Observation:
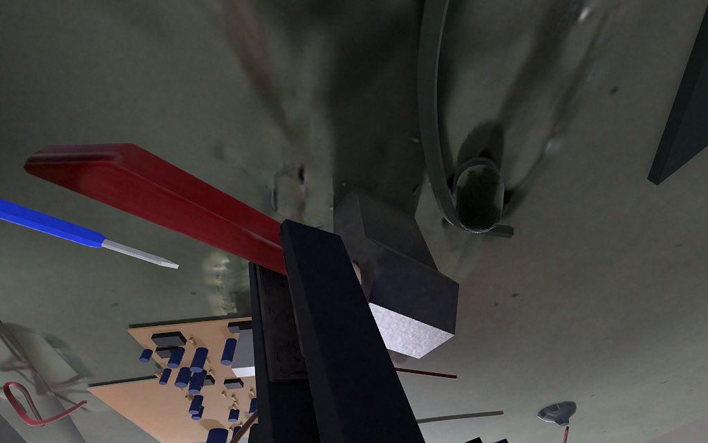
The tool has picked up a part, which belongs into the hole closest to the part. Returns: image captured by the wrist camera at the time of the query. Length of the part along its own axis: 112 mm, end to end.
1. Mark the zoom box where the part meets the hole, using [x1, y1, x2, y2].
[220, 200, 410, 390]
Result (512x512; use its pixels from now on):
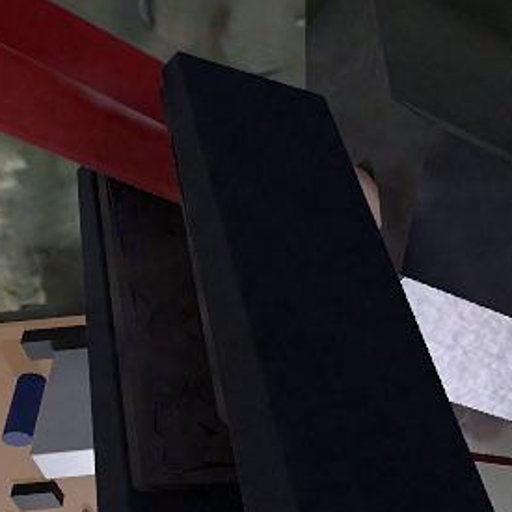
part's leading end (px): (369, 221)
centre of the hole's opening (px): (347, 211)
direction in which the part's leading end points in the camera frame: [0.81, 0.43, 0.40]
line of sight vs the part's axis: 61°

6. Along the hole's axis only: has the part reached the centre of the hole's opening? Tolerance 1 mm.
yes
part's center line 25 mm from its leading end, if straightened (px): (230, 163)
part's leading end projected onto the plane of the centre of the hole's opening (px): (371, 221)

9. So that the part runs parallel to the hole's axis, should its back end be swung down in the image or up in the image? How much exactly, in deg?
1° down

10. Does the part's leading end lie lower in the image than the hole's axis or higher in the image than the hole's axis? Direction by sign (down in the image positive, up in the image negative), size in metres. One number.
+0.0001

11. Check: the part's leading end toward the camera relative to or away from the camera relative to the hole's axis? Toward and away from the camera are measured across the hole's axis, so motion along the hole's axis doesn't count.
toward

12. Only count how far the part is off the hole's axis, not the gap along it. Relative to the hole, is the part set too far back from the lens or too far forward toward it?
Too far forward toward the lens, 9.0 mm.
